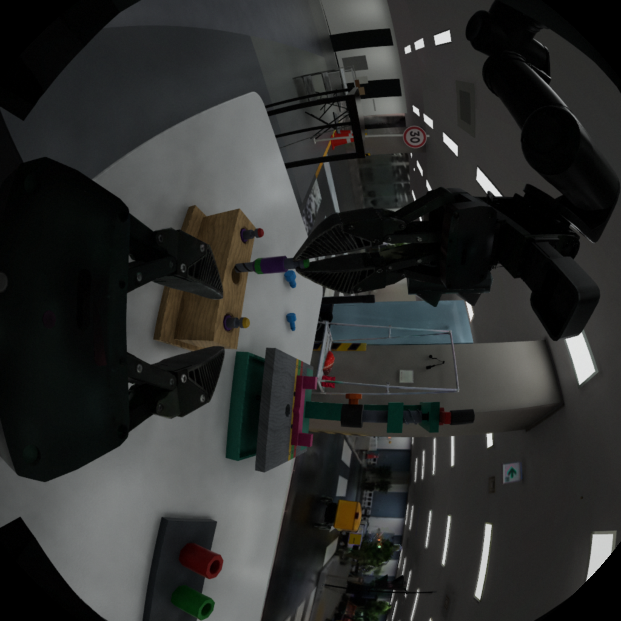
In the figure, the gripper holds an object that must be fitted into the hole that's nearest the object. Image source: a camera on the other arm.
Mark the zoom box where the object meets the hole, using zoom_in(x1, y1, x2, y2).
zoom_in(200, 200, 300, 300)
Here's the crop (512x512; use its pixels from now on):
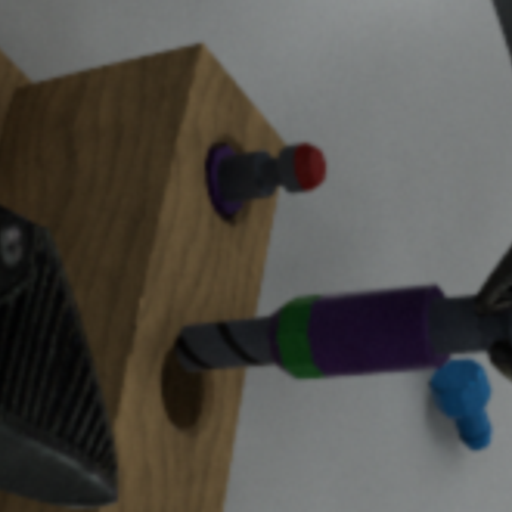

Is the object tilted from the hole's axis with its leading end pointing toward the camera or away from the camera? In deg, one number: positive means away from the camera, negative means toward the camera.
0

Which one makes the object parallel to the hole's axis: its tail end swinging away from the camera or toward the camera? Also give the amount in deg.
0 degrees

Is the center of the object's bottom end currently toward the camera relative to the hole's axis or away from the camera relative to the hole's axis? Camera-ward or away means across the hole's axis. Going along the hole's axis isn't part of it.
Toward

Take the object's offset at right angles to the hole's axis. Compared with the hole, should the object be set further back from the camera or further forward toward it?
Further back

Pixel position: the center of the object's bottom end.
[176, 349]

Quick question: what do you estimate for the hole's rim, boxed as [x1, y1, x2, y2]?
[162, 340, 212, 434]

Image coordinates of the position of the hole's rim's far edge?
[212, 384]

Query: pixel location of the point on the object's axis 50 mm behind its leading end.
[417, 328]

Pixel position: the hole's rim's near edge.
[162, 390]

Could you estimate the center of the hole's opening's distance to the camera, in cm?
26.9 cm

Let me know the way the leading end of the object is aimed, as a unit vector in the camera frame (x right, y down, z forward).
[-0.96, 0.01, 0.28]

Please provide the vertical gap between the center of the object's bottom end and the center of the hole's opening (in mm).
2 mm

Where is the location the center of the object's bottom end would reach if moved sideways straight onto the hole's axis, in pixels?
[194, 386]

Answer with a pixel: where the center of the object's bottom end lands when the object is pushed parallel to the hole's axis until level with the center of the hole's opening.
[169, 350]

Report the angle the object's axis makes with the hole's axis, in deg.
1 degree
